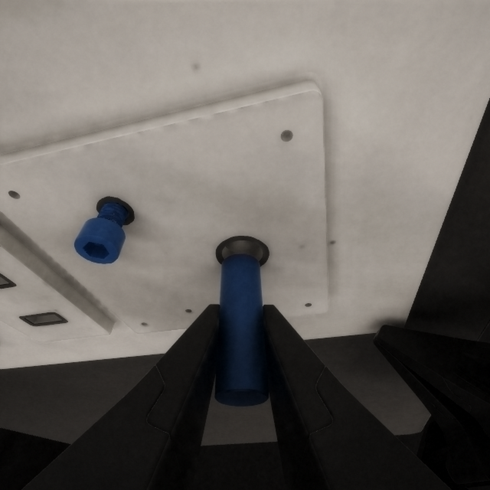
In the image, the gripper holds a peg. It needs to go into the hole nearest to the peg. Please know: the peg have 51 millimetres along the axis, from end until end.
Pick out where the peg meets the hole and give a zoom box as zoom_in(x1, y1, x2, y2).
zoom_in(130, 180, 360, 410)
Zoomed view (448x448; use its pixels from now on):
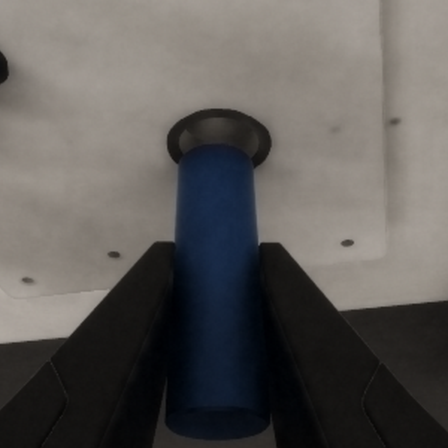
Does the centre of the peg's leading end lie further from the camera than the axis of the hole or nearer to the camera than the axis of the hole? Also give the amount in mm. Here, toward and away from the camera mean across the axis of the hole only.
5.4 mm further
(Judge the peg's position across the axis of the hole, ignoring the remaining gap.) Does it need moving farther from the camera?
No.
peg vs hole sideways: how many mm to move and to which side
0.6 mm, right
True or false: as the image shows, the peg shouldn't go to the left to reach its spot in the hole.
True
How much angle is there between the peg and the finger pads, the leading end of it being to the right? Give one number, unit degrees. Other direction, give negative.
-1
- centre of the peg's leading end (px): [215, 166]
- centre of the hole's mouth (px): [218, 145]
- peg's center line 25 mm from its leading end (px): [215, 272]
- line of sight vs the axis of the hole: 49°
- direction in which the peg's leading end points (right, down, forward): [-0.01, -0.72, 0.69]
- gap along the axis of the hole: 1.3 mm
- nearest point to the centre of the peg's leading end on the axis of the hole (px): [218, 150]
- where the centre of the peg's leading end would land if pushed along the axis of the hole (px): [215, 162]
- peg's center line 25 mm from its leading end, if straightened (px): [214, 272]
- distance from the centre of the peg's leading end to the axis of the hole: 5.5 mm
